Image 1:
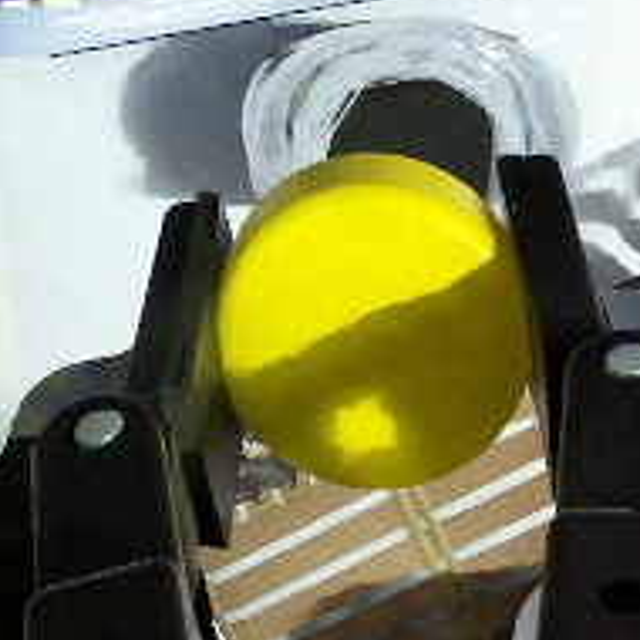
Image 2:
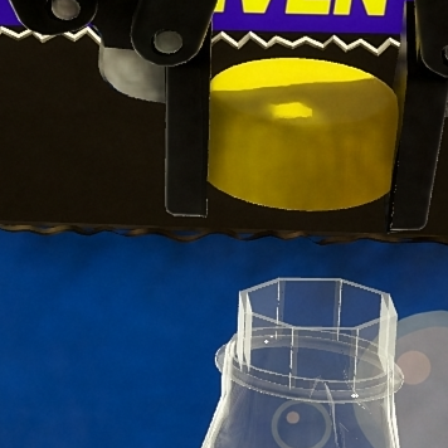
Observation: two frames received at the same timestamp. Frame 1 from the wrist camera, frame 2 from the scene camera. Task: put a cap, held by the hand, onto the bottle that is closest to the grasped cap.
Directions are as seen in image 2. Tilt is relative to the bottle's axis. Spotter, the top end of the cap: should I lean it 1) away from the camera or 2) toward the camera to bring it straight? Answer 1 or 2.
1
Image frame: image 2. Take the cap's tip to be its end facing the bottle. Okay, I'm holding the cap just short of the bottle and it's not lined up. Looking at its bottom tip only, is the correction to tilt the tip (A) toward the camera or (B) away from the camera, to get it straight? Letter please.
A
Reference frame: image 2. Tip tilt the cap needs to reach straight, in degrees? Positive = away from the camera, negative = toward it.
-7°
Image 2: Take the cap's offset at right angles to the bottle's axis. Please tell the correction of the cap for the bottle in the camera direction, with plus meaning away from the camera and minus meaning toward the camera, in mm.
+12 mm
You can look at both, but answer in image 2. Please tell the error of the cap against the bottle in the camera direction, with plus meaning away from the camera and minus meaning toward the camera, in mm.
-12 mm
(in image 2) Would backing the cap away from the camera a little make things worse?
No
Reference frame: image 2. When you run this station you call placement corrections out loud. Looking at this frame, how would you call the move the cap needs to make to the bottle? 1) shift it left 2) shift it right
2
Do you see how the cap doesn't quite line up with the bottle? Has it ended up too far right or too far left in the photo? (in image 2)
It's ended up too far left.
